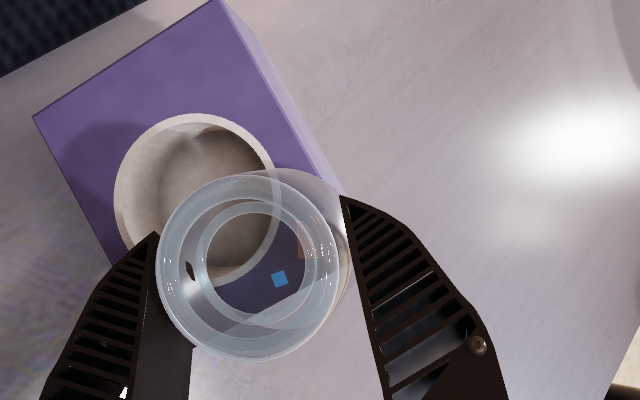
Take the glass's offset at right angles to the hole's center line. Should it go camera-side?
No.
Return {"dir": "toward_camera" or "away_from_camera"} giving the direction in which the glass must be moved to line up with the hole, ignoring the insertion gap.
{"dir": "away_from_camera"}
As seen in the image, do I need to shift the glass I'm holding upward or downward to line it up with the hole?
upward
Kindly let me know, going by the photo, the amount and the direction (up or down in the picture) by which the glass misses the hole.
Down, 21.5 mm
